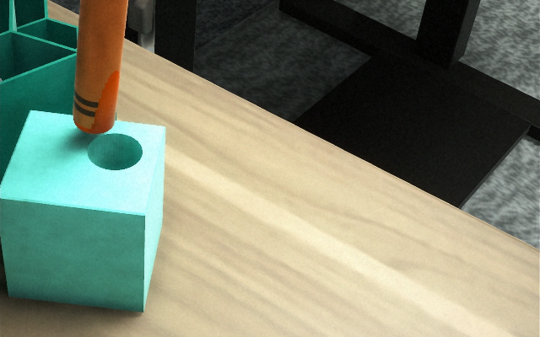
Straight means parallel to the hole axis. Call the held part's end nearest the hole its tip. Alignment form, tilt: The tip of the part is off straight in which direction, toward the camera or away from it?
The tip is off straight by 4° away from the camera.
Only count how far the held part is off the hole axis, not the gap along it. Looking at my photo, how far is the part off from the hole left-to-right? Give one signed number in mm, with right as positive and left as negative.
-7 mm
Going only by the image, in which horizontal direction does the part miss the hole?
Leftward
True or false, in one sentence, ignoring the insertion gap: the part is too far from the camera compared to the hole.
True, it is too far from the camera.
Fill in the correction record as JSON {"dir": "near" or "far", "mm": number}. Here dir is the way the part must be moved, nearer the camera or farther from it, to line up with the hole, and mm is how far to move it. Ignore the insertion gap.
{"dir": "near", "mm": 8}
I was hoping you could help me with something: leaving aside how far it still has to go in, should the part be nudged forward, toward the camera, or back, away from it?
forward
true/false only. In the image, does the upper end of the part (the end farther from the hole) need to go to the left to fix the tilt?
true
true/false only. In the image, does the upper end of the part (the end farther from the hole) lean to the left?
false
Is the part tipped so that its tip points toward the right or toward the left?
Its tip points toward the left.
